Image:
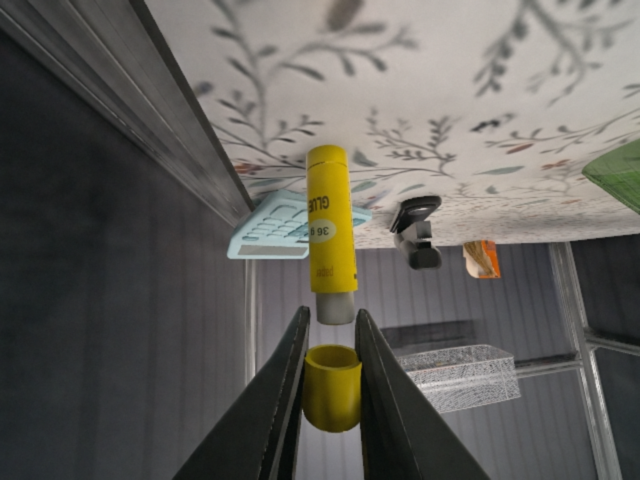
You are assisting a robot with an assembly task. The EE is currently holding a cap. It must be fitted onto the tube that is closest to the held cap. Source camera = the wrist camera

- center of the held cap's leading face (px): (333, 355)
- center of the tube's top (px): (335, 320)
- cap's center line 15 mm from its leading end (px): (332, 391)
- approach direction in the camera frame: [-0.05, -0.99, 0.15]
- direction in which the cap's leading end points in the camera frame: [0.02, -0.99, 0.11]
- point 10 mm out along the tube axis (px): (337, 341)
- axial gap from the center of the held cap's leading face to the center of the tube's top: 11.8 mm
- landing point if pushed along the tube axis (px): (331, 327)

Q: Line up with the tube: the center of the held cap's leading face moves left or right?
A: right

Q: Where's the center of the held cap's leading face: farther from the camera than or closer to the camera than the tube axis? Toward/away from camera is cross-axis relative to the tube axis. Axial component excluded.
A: closer

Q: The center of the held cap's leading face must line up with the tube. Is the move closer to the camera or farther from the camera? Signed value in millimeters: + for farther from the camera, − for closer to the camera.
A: 12.5

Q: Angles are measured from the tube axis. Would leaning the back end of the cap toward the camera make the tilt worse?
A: No

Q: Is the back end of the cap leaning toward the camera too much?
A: No

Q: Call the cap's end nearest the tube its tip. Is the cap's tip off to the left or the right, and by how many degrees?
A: The right, 4°
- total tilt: 4°
